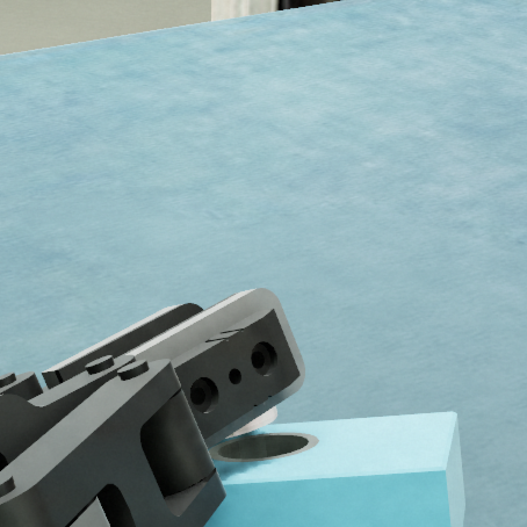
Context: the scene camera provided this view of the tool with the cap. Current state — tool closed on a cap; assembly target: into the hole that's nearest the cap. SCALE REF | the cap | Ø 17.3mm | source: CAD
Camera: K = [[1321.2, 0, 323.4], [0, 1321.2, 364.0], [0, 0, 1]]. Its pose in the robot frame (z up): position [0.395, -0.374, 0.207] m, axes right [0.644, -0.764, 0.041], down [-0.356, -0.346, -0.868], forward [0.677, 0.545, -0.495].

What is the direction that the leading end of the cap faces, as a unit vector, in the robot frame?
[-0.08, -0.46, -0.88]
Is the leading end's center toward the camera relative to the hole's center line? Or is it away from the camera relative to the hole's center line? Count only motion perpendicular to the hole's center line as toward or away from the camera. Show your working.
Leading end at (237, 429), hole at (263, 446)
Gap along the axis ≈ 2.8 mm
Pushed straight in, it lands at (239, 442)
Its miss has a component of 6.8 px away from the camera
Scale that way ≈ 1.16 px/mm
Offset = 6.8 / 1.16 = 5.9 mm
=> Away
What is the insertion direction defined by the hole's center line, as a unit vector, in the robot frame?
[-0.16, -0.32, -0.93]
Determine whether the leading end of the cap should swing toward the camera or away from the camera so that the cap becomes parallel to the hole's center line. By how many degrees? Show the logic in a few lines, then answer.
If it were straight, the cap would be seen about 77° from end-on
It's seen about 81° from end-on
Its rear end leans 81 - 77 = 4° away from the camera, so its leading end points toward the camera
=> Away, 4°
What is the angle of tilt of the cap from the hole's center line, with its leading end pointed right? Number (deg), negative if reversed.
9
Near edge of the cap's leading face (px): (237, 436)
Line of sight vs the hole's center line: 76°
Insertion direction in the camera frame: [0.11, 0.98, 0.18]
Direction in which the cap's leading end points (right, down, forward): [0.26, 0.96, 0.13]
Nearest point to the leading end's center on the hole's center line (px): (261, 432)
